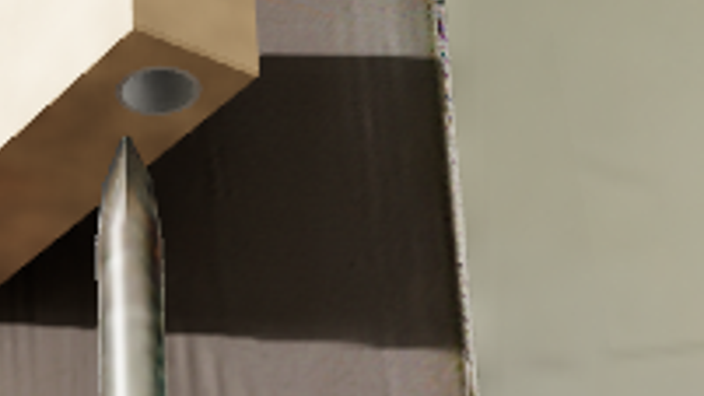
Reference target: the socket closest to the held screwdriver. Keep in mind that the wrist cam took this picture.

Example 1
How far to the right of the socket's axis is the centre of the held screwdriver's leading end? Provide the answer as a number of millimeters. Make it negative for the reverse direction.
-3

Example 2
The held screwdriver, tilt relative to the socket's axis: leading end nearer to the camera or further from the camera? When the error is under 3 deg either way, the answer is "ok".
nearer

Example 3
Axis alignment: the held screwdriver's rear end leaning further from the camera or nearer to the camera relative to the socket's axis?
further

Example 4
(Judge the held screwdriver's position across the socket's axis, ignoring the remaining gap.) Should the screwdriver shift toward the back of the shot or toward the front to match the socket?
Toward the back

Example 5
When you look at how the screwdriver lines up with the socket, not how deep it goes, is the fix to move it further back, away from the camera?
Yes

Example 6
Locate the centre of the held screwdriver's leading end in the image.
[126, 137]

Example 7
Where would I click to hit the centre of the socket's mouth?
[158, 91]

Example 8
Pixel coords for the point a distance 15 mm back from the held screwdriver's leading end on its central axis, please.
[131, 293]

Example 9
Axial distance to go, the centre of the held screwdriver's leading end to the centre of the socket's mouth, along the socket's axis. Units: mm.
6 mm

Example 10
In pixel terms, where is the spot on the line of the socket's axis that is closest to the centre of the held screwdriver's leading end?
[160, 146]

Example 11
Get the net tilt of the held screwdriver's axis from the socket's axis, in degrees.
5
